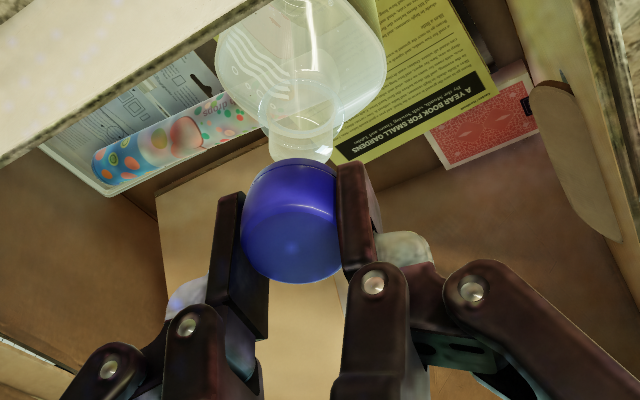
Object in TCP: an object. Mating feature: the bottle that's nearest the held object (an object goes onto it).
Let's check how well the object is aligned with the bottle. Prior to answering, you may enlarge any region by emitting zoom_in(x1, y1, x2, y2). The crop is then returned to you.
zoom_in(170, 0, 500, 330)
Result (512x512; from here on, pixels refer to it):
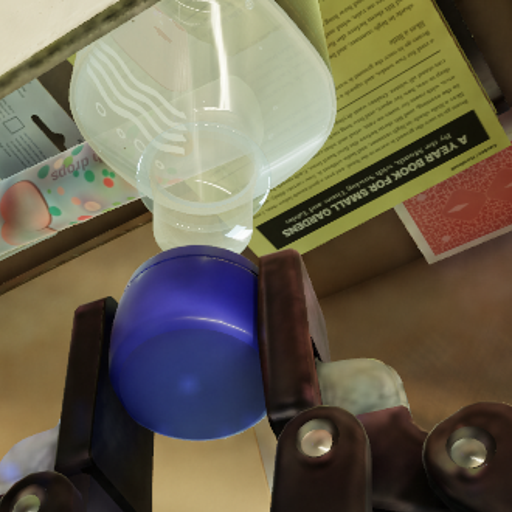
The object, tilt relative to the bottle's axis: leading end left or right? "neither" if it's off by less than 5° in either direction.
neither
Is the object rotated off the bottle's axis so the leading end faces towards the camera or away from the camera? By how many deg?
Away, 8°
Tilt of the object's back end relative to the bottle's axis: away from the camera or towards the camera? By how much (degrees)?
Towards, 8°
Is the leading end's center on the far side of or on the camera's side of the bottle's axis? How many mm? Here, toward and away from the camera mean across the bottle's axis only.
Camera's side, 13.7 mm
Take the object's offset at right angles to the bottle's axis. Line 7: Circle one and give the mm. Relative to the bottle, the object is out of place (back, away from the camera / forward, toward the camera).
Forward, toward the camera, 13.7 mm
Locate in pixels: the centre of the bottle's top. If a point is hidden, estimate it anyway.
(203, 230)
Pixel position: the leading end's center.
(200, 305)
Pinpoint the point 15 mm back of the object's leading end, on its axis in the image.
(197, 359)
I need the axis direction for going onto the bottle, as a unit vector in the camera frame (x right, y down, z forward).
[-0.02, -0.74, 0.68]
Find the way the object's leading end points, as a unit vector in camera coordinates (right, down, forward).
[0.00, -0.63, 0.78]
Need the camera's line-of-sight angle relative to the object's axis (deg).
39°
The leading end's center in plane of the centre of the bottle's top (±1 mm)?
No
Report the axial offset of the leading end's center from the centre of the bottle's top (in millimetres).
36.2 mm
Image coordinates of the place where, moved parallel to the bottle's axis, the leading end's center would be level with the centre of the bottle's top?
(202, 183)
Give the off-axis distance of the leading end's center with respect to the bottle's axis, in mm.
13.7 mm
